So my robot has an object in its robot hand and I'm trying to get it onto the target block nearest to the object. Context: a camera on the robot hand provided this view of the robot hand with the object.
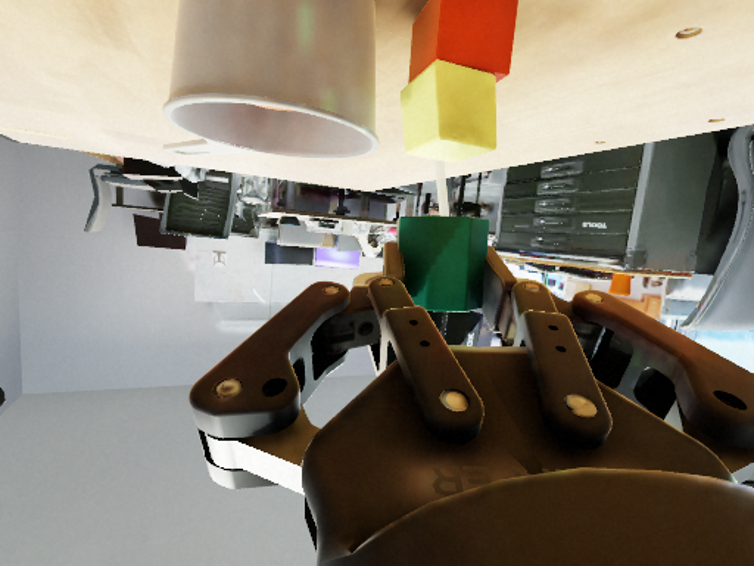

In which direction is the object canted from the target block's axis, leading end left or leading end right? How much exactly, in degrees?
3 degrees left
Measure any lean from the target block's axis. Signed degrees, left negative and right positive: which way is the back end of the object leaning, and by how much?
+3°
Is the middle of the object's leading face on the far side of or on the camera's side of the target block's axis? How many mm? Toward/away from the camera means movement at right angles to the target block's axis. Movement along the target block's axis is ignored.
Unclear from this view: somewhere between 17 mm to the camera's side and 5 mm to the camera's side. A closer look or another angle would help.
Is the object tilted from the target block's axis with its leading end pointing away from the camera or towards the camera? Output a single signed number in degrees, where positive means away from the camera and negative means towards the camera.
1
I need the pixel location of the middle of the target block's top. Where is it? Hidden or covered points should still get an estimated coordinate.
(447, 153)
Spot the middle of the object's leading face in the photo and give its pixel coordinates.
(441, 219)
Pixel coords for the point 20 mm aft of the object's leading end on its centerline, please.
(439, 265)
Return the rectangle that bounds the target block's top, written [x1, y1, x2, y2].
[403, 139, 497, 163]
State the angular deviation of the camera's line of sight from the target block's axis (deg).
77
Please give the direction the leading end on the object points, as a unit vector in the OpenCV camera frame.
[0.03, -0.99, -0.10]
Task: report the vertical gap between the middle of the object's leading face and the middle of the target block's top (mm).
30
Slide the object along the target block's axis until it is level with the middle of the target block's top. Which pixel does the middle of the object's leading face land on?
(448, 148)
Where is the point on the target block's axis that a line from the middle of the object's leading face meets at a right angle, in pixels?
(440, 220)
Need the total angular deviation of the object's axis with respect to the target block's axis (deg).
3
